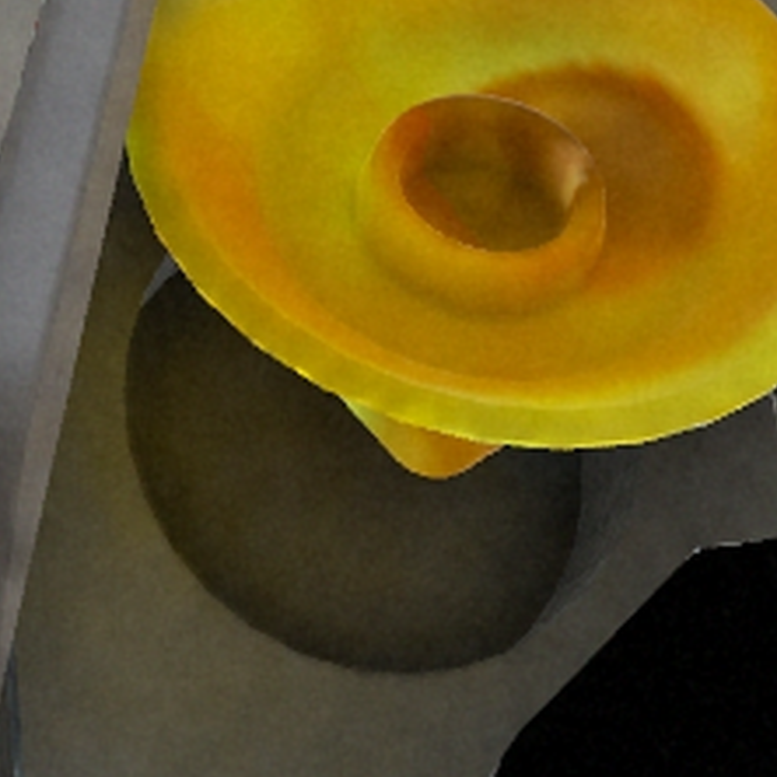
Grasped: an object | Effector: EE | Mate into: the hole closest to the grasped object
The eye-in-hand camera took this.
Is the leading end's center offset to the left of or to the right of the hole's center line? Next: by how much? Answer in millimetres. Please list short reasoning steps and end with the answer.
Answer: Leading end at [440, 336], hole at [393, 400]
Gap along the axis ≈ 4.7 mm
Pushed straight in, it lands at [416, 364]
Its miss has a component of 22.6 px right
Scale that way ≈ 17.51 px/mm
Offset = 22.6 / 17.51 = 1.3 mm
Final answer: 1.3 mm right
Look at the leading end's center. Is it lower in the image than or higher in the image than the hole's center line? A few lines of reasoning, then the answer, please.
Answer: Leading end at [440, 336], hole at [393, 400]
Gap along the axis ≈ 4.7 mm
Pushed straight in, it lands at [416, 364]
Its miss has a component of 38.3 px toward the top of the picture
Scale that way ≈ 17.31 px/mm
Offset = 38.3 / 17.31 = 2.2 mm
Final answer: Higher
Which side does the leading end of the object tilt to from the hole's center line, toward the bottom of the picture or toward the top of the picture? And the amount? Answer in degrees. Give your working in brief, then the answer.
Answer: Leading end at [440, 336]
10 mm back along its center line: [478, 215]
If it were straight, that would be at [498, 271]
The difference has a component of 56.9 px toward the top of the picture
At about 18.33 px/mm, that's 56.9 / 18.33 = 3.1 mm
Its tail end leans asin(3.1 / 10) = 18° that way, so its leading end points toward the bottom of the picture
Final answer: 18 degrees down
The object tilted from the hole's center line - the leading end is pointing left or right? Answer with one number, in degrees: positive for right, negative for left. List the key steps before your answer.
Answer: Leading end at [440, 336]
10 mm back along its center line: [478, 215]
If it were straight, that would be at [498, 271]
The difference has a component of 17.3 px left
At about 18.96 px/mm, that's 17.3 / 18.96 = 0.9 mm
Its tail end leans asin(0.9 / 10) = 5° that way, so its leading end points right
Final answer: 5
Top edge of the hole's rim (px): [400, 155]
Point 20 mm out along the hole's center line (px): [506, 271]
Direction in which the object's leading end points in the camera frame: [-0.22, 0.71, 0.67]
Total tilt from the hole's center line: 19 degrees
